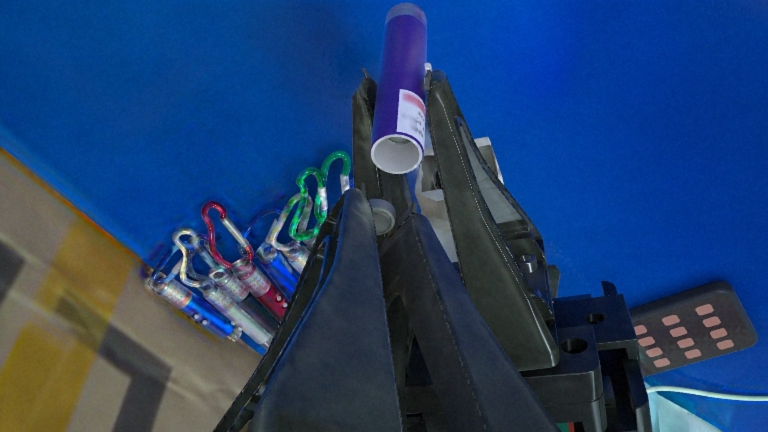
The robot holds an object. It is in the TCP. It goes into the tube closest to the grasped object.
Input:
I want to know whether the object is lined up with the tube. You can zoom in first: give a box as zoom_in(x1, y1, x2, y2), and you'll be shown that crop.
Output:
zoom_in(290, 120, 450, 280)
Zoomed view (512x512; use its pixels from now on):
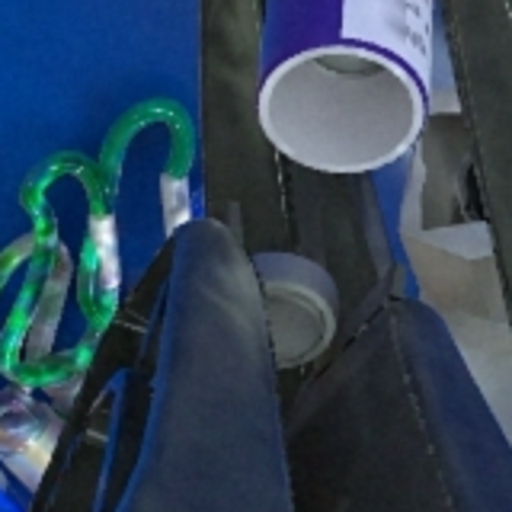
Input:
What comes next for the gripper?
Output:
Tilt the object's tail end 3° to the left and 3° further from the camera, pivoting on its leading end. Move the object 3.9 mm to the right and 3.1 mm nearer to the camera. Then guide it straight in.
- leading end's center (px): (274, 296)
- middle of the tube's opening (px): (341, 110)
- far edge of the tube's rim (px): (337, 165)
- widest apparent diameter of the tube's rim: 146 px
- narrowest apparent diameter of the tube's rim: 111 px
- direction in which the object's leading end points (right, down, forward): [-0.01, -0.68, 0.74]
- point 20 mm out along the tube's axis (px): (331, 301)
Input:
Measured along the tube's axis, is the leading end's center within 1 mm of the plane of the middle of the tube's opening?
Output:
no
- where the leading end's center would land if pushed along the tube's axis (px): (287, 138)
